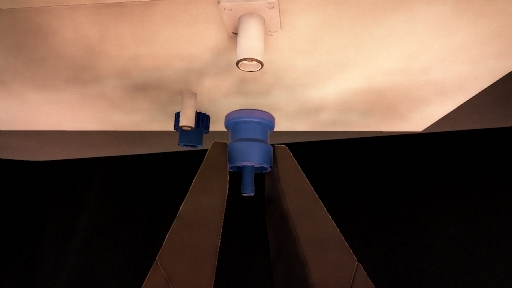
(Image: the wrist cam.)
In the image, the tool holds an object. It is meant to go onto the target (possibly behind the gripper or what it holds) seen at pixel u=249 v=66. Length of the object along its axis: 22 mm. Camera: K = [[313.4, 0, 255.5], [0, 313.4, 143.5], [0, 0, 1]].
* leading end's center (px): (250, 117)
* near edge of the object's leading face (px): (250, 108)
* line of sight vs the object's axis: 69.4°
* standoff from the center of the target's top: 16.7 mm
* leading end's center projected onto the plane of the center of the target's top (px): (252, 63)

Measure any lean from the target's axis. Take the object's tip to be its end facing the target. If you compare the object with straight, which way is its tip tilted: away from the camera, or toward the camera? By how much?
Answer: Away from the camera, 3.5 degrees

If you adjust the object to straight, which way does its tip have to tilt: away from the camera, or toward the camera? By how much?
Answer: Toward the camera, 3.5 degrees

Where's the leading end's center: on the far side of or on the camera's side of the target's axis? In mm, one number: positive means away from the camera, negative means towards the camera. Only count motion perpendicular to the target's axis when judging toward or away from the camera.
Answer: -1.7

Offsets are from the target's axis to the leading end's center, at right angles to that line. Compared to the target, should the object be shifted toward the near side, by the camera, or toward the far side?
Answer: Toward the far side, 1.7 mm.
